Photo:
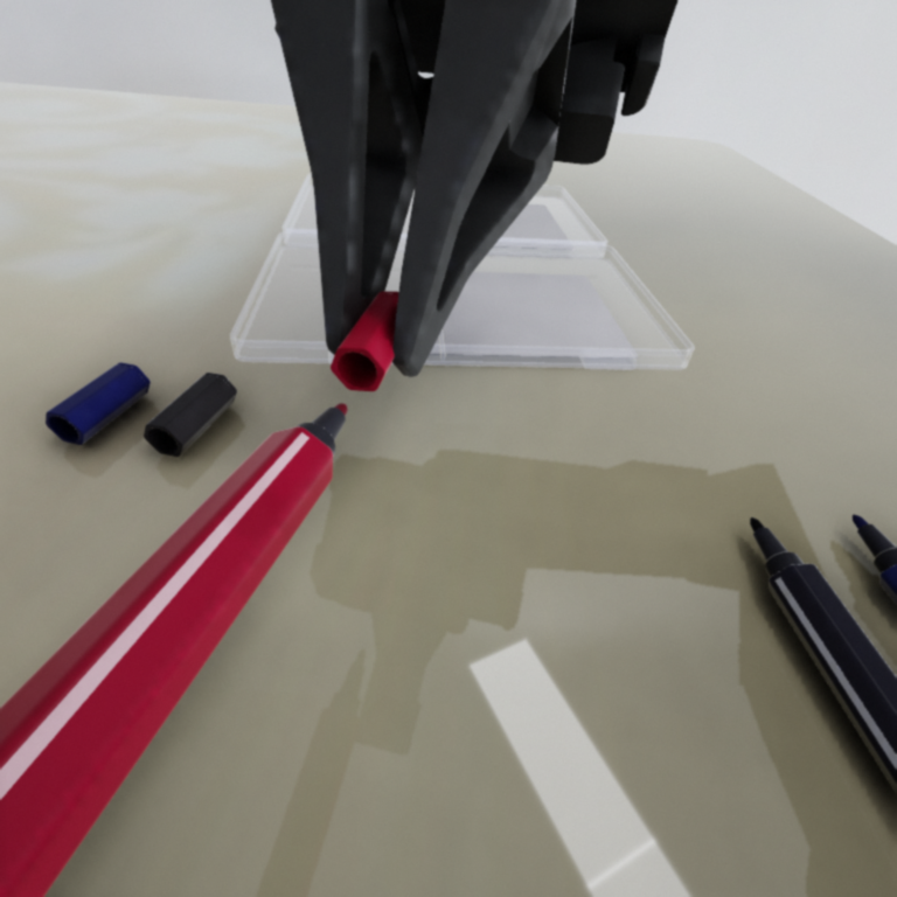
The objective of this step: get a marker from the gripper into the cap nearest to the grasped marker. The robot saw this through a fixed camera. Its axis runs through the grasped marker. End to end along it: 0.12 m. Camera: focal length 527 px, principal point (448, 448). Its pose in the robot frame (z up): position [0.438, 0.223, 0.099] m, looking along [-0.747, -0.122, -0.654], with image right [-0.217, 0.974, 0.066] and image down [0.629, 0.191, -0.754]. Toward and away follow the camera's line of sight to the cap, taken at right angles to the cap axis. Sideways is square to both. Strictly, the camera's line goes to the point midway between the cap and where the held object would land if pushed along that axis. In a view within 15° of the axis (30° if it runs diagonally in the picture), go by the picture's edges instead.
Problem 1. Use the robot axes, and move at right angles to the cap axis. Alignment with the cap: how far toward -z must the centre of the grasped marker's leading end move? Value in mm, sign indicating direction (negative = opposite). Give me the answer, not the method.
2.2
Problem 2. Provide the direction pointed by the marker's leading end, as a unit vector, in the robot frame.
[-0.99, 0.00, -0.15]
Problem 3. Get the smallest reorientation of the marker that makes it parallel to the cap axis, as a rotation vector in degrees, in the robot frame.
[0, 10, 0]
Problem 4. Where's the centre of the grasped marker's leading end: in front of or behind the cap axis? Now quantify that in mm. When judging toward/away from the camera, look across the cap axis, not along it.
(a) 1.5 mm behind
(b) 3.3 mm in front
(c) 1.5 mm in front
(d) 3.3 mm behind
b
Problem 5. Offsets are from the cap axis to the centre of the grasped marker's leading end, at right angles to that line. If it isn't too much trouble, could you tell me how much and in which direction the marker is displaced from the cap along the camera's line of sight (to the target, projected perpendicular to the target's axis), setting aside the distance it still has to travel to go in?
3.3 mm toward the camera
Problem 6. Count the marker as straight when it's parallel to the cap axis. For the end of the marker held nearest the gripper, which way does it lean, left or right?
left
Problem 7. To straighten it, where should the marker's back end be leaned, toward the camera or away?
It should be leaned away from the camera.
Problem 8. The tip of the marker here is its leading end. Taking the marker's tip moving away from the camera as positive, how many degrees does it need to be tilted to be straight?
-9°
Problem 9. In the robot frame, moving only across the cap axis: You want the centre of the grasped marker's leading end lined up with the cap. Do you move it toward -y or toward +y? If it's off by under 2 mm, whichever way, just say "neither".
-y
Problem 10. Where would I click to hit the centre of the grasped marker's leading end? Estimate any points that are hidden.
(345, 404)
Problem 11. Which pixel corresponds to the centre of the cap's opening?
(357, 370)
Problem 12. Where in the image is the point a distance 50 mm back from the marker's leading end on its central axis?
(159, 630)
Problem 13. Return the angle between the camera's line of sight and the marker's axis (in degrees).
35°
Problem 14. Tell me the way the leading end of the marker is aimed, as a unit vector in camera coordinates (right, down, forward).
[0.20, -0.51, 0.84]
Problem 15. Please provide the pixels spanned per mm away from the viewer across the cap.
3.8
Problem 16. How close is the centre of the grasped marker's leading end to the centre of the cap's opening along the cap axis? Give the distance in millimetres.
13.7 mm
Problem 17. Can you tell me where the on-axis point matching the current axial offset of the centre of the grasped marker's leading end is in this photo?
(331, 411)
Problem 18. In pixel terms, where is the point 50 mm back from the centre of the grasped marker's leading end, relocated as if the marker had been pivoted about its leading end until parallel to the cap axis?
(177, 676)
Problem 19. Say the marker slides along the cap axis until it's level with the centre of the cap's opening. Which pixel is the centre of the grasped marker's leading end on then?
(370, 363)
